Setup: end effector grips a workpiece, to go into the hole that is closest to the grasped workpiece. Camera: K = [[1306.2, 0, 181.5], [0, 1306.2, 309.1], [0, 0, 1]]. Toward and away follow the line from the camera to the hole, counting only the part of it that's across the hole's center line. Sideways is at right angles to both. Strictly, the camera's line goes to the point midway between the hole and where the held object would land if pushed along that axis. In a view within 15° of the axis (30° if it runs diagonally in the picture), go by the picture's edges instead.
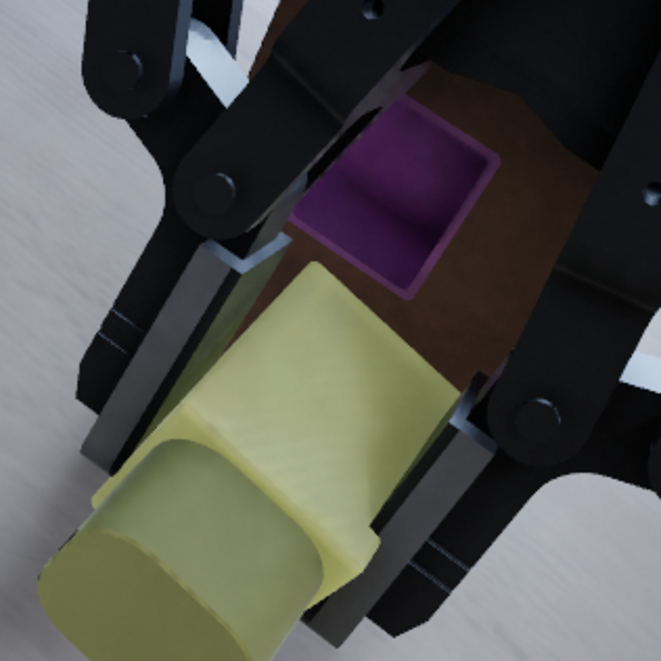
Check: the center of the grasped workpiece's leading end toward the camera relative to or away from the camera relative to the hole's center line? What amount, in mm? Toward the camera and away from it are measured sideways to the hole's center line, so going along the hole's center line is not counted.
away, 8.8 mm
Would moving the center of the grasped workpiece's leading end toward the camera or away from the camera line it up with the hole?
toward
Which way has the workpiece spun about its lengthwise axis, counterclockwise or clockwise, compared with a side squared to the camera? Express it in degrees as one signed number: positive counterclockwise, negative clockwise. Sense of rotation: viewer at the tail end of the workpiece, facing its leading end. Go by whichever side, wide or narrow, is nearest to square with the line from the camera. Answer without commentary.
-7
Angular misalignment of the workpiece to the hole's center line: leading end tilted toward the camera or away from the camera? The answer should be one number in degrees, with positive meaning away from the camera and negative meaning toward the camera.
1
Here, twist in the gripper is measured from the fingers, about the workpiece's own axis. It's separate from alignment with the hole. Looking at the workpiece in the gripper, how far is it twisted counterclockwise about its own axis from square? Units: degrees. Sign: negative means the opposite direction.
-10
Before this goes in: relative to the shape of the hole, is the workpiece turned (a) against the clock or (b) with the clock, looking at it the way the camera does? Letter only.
b
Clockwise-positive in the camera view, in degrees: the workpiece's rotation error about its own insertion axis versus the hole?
11°
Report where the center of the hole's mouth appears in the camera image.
(365, 175)
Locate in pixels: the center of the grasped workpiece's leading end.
(337, 381)
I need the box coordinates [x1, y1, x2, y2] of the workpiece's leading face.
[216, 257, 474, 493]
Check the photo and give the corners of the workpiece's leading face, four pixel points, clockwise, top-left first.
(314, 257), (474, 404), (358, 493), (216, 361)
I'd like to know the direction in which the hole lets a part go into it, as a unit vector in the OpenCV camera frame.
[0.53, -0.53, 0.67]
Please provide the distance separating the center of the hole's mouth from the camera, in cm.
21.7 cm
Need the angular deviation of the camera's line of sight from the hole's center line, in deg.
38°
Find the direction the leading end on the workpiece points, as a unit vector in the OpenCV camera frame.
[0.52, -0.52, 0.67]
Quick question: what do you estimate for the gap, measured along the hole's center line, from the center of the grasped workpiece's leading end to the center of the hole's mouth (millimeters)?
31.2 mm
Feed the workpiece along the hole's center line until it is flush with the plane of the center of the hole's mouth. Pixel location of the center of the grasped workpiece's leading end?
(420, 276)
